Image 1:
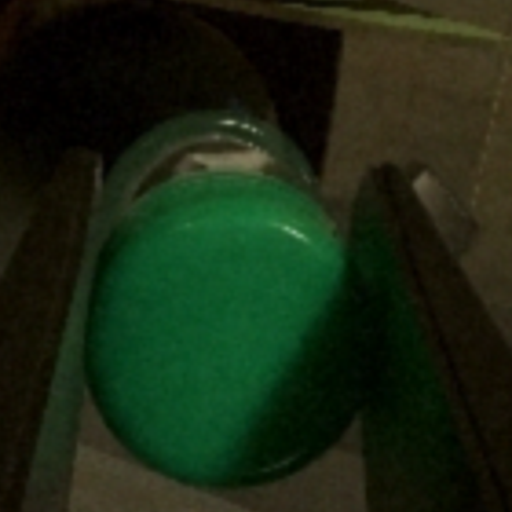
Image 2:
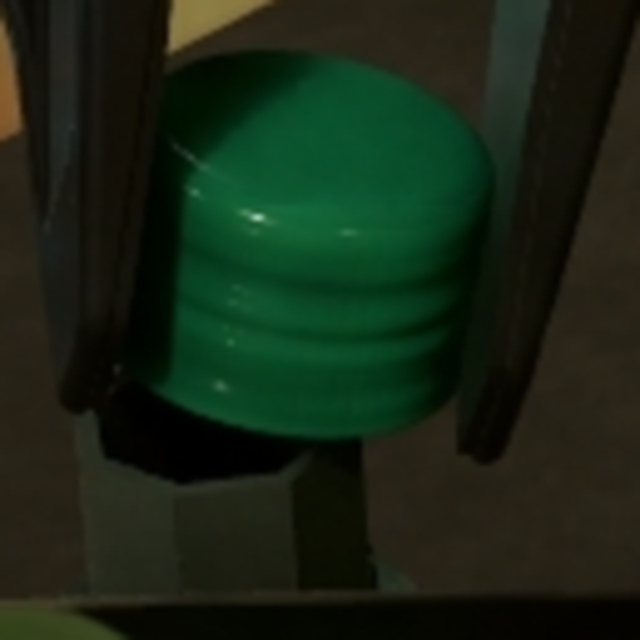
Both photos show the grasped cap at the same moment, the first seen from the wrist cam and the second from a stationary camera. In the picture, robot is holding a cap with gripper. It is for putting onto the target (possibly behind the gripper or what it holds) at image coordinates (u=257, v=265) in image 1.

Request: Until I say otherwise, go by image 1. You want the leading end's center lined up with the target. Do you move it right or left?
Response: right

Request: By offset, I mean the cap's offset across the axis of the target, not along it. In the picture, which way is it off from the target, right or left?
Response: left

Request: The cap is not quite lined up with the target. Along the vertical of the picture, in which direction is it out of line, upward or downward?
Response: Downward

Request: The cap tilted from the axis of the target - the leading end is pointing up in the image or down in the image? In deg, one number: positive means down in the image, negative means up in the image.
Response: -0.1

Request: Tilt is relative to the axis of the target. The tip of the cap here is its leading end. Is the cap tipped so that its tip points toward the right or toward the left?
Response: Its tip points toward the right.

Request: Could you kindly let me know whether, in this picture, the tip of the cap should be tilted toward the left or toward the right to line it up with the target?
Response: The tip should be tilted toward the left.
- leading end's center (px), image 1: (223, 300)
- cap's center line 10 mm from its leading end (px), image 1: (227, 329)
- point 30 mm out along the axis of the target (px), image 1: (370, 349)
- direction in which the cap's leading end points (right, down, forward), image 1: [-0.04, -0.04, 1.00]
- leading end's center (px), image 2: (276, 343)
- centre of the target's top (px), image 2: (216, 417)
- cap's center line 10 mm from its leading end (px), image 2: (301, 214)
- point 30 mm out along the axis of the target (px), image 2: (183, 29)
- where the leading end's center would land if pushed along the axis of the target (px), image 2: (280, 392)
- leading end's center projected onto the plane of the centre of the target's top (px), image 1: (212, 291)

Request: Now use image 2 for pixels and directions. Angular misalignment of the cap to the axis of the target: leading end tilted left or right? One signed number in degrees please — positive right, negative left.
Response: -13.6

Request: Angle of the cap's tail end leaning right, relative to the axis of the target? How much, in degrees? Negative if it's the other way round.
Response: +13.6
